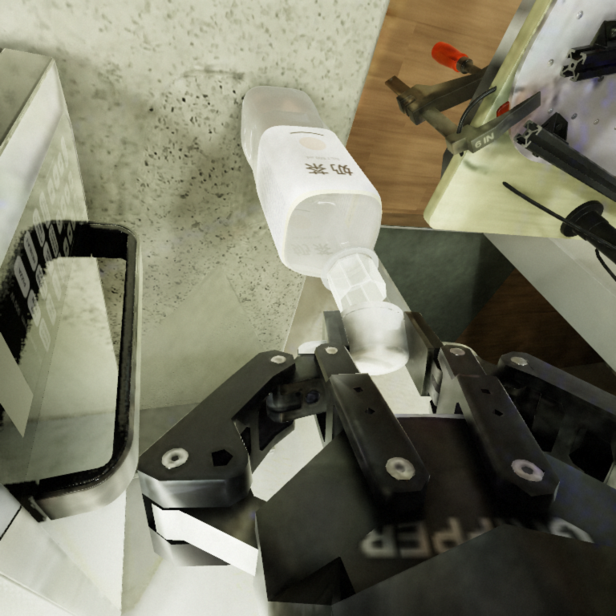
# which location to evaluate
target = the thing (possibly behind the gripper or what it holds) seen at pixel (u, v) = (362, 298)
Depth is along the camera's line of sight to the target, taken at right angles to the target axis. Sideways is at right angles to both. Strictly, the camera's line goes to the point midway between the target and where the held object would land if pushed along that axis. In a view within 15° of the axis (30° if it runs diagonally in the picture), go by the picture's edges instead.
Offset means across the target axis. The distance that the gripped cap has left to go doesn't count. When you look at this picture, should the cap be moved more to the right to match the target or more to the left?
right

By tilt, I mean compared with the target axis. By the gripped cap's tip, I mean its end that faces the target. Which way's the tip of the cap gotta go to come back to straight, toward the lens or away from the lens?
Away

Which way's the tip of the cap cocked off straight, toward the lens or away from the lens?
Toward

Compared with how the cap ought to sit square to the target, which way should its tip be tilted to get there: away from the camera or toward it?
Away from the camera

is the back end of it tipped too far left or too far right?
left

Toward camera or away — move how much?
2 mm away from the camera.
